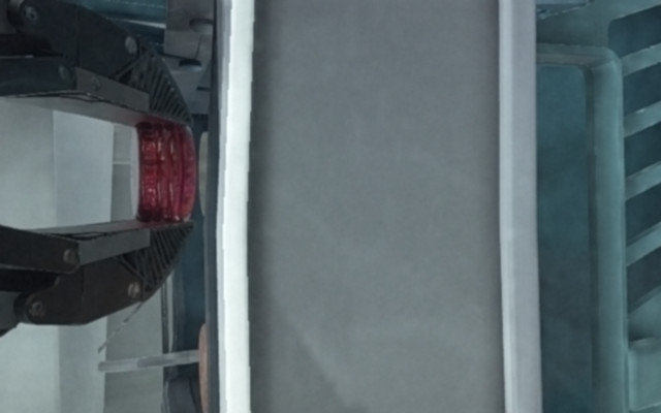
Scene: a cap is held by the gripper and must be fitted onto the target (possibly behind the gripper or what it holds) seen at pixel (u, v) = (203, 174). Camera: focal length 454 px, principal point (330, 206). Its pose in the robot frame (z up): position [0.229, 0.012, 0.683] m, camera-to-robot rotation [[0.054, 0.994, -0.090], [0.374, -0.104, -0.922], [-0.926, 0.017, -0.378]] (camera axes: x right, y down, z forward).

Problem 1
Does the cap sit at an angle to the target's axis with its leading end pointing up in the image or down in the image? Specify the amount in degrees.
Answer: 1 degree down
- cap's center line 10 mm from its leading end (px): (159, 173)

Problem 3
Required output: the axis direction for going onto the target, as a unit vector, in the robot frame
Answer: [0.00, 0.00, -1.00]

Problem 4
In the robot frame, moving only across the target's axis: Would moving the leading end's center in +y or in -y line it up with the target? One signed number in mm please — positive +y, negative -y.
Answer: -0.6
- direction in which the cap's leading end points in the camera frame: [0.87, -0.01, 0.49]
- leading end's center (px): (186, 173)
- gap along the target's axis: 6.2 mm

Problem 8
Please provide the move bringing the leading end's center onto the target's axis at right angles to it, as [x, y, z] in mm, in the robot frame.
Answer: [0.0, -0.6, 0.0]

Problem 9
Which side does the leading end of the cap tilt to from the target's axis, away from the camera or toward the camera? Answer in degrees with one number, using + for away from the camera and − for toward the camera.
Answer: 7

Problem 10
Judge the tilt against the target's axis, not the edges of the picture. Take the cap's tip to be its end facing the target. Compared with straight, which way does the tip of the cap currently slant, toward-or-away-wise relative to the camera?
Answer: Away from the camera
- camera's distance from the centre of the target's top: 18.9 cm

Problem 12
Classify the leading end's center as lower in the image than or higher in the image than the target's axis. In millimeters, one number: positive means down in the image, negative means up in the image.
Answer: -0.1

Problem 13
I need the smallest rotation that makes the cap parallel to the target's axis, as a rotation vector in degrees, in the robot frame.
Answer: [7, 0, 0]
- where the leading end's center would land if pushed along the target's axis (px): (203, 173)

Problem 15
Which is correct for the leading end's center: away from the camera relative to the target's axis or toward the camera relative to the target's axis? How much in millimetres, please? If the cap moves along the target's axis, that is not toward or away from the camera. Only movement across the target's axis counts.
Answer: Unclear from this view: probably between 11.0 mm toward and 4.0 mm away. I'd look again from closer, or from another side.
